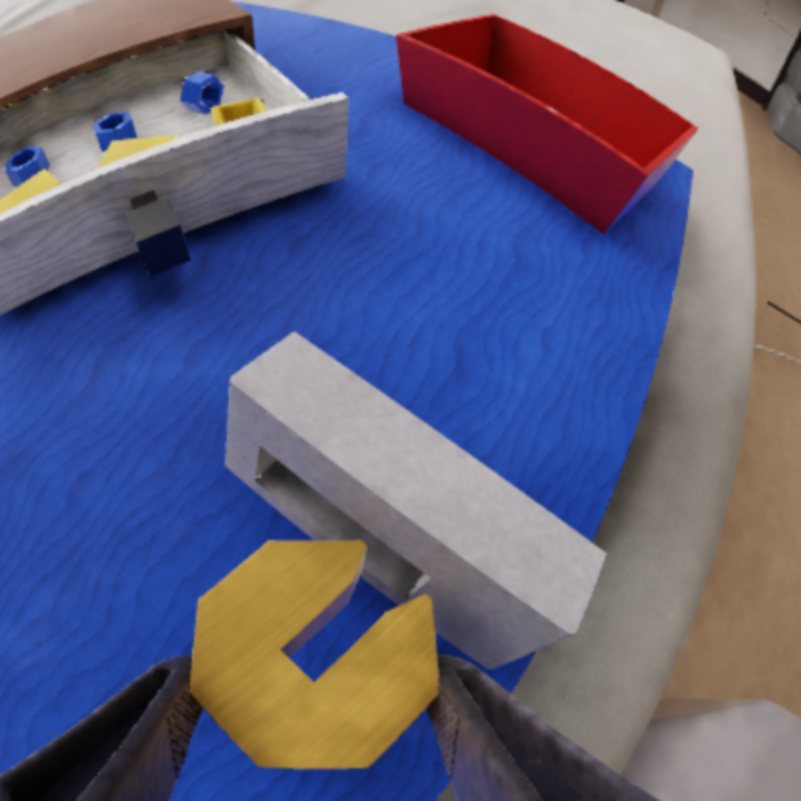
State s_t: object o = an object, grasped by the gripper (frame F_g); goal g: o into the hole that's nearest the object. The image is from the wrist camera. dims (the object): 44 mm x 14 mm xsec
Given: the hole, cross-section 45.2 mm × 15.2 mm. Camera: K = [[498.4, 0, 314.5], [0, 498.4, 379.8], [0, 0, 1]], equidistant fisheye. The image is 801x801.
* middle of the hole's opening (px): [334, 526]
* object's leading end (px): [392, 580]
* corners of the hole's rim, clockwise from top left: [259, 445], [430, 577], [405, 600], [254, 480]
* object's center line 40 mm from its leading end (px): [245, 717]
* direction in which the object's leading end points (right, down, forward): [0.71, -0.54, 0.46]
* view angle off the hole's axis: 63°
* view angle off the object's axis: 72°
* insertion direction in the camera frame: [0.62, -0.51, 0.60]
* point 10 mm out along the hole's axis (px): [305, 558]
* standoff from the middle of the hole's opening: 3 mm
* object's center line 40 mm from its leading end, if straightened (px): [262, 733]
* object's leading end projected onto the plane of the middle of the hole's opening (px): [400, 569]

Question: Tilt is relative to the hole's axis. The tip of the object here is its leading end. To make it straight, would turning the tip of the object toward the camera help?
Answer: No

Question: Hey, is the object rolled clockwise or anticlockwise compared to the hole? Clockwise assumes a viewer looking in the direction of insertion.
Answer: anticlockwise

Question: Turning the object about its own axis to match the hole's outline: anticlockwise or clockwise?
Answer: clockwise

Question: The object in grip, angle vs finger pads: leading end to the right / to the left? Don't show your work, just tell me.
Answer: right

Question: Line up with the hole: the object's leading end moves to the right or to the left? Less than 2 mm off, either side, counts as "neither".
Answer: left

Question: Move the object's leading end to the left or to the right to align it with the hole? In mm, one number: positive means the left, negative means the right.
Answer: 17

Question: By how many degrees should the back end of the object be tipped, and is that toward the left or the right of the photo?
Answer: 6°, toward the right.
